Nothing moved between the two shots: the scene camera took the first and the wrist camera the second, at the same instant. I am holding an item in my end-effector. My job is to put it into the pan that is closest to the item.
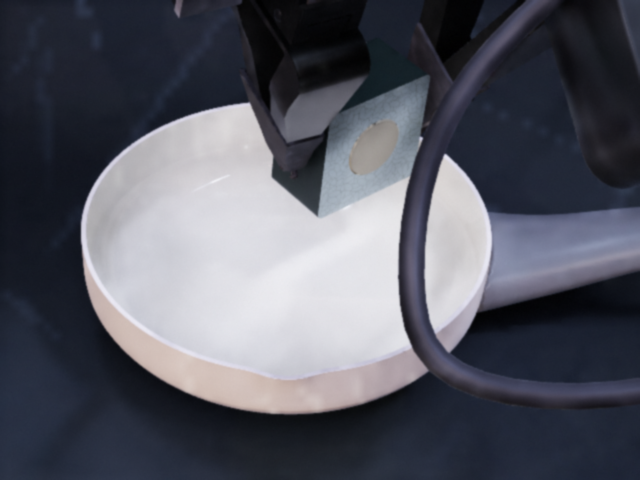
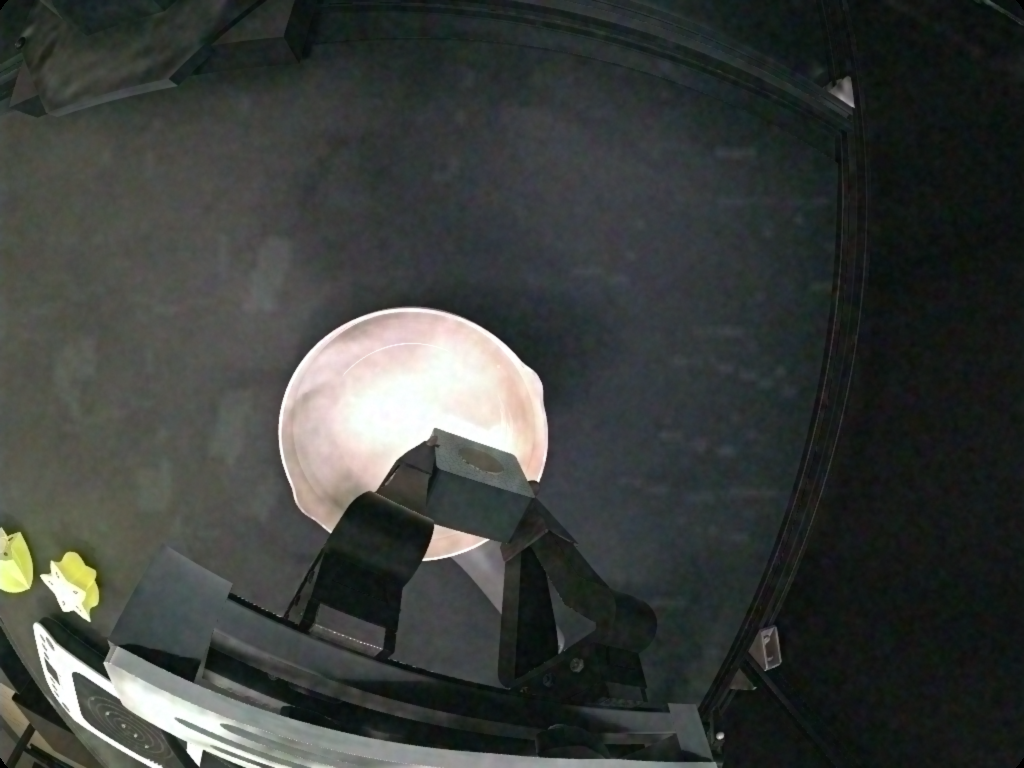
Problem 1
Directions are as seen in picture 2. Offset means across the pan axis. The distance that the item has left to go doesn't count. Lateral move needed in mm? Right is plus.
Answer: -22.8 mm

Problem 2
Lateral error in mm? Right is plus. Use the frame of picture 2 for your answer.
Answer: 22.8 mm

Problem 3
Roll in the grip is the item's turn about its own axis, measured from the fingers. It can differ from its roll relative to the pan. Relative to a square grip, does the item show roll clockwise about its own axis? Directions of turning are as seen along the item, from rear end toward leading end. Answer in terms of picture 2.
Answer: no

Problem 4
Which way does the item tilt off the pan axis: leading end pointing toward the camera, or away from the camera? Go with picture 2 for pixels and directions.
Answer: toward

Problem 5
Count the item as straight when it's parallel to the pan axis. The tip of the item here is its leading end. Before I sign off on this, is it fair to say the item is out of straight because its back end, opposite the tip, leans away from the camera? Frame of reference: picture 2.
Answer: Yes

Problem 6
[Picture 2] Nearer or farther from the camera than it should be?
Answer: farther

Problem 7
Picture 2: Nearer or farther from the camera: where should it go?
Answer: nearer

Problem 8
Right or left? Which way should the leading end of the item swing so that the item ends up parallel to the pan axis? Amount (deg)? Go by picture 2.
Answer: right, 1 degree
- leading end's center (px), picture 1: (342,177)
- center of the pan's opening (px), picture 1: (283,225)
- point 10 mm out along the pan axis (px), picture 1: (284,197)
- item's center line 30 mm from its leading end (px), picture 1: (354,94)
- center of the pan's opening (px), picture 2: (410,445)
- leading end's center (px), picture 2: (465,462)
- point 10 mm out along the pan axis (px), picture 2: (409,454)
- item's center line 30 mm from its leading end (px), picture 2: (474,499)
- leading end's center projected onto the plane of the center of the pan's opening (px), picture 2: (464,459)
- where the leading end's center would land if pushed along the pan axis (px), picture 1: (341,188)
